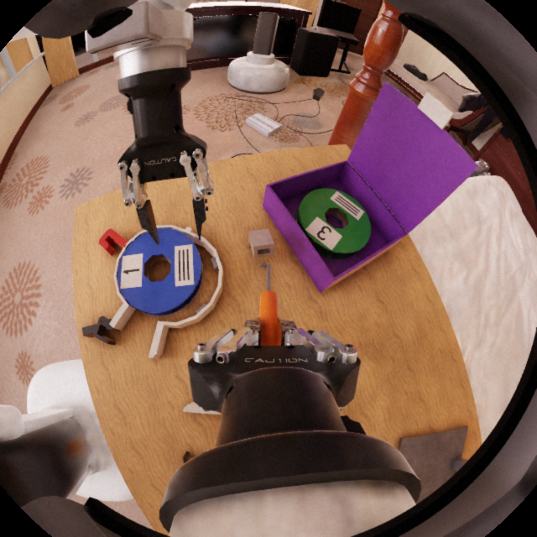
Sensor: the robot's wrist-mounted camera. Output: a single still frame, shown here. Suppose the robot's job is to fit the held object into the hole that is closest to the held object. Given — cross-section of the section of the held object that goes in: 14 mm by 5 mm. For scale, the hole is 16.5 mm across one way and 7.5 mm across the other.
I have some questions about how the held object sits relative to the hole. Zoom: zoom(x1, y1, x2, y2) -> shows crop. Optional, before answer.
zoom(240, 230, 340, 330)
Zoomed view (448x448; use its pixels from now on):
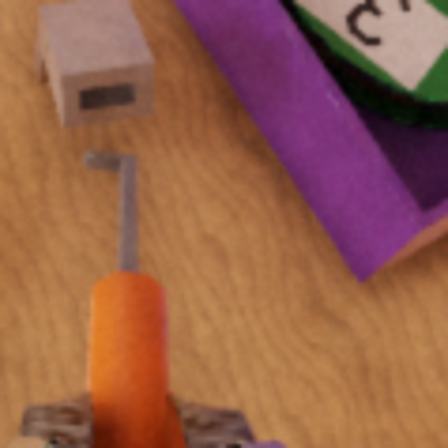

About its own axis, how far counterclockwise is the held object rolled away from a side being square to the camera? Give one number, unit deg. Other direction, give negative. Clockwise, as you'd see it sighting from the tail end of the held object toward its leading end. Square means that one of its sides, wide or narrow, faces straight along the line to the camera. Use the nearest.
-7.2

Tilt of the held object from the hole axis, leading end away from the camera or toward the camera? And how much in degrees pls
Away, 3.8°

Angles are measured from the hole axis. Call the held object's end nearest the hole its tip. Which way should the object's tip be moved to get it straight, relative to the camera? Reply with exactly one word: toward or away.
toward

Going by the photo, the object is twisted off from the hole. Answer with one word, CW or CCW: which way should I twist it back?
CCW

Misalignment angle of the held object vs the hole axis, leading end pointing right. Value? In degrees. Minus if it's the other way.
+12.2

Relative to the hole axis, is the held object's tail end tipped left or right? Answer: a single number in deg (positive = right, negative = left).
-12.2

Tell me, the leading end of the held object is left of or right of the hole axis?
Left

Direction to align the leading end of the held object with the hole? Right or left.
Right
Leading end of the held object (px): (109,158)
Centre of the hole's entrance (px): (108,96)
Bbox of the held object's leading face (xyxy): [82, 148, 137, 168]
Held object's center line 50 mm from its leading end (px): (107,294)
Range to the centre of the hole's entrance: 30.6 cm
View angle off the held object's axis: 39.6°
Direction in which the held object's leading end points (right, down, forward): [0.00, -0.65, 0.76]
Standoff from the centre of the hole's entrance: 25 mm
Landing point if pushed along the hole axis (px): (91,103)
